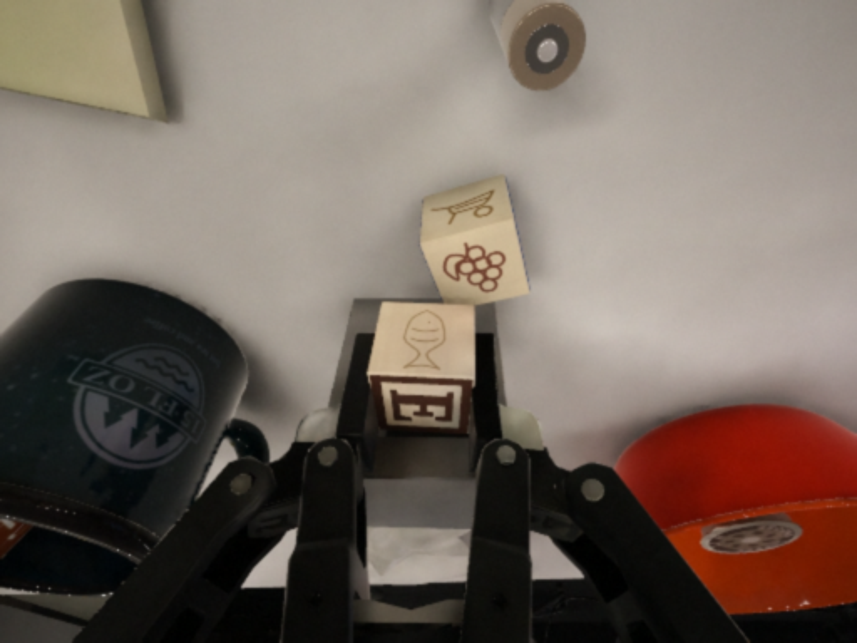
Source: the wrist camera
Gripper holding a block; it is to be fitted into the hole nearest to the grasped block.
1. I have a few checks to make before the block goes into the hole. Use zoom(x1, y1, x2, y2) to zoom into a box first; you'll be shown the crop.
zoom(350, 310, 560, 520)
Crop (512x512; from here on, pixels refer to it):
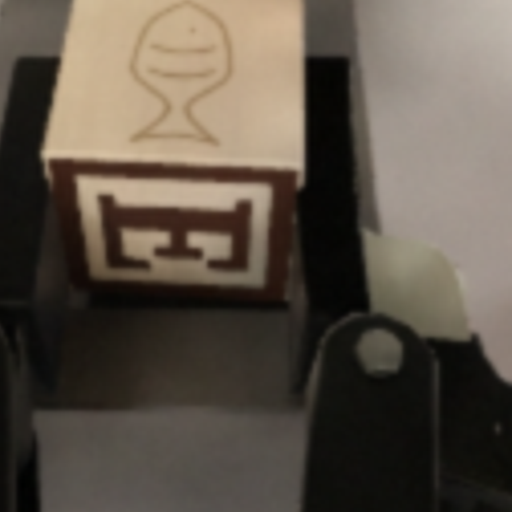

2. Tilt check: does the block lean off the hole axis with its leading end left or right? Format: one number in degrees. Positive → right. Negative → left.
-0.6

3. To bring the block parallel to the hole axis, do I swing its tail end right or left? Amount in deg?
left, 0.6°

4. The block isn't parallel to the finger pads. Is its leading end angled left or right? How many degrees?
left, 0.5°

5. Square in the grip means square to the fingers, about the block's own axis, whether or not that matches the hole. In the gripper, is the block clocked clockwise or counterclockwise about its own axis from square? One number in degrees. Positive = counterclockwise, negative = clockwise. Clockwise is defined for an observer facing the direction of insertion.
-1.8

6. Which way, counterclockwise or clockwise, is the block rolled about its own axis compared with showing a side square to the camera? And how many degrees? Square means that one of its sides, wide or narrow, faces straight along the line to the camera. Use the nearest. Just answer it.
clockwise, 5.3°

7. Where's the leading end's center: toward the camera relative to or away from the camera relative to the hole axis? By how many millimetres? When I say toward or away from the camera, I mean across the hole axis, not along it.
away, 0.5 mm
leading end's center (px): [185, 205]
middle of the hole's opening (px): [188, 210]
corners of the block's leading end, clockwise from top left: [95, 119], [290, 128], [290, 304], [66, 293]
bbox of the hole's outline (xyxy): [65, 125, 304, 311]
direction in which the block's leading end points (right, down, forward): [0.01, 0.70, 0.71]
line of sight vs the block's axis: 34.8°
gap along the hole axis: 0.7 mm
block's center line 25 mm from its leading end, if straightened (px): [179, 85]
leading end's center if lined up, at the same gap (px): [188, 208]
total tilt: 1.4°
